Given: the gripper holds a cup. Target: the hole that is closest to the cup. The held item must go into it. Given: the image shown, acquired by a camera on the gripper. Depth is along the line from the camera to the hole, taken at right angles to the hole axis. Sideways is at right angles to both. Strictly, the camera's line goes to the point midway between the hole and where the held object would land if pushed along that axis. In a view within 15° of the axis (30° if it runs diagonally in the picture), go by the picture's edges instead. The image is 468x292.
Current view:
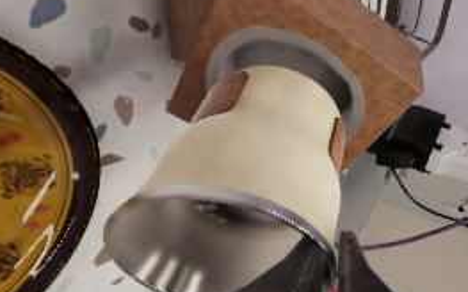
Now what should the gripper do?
Move the cup 4.1 mm nearer to the camera. Then slide it straight in.
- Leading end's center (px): [279, 120]
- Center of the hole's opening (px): [286, 101]
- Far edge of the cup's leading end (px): [263, 160]
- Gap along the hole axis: 11.7 mm
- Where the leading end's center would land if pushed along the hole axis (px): [284, 107]
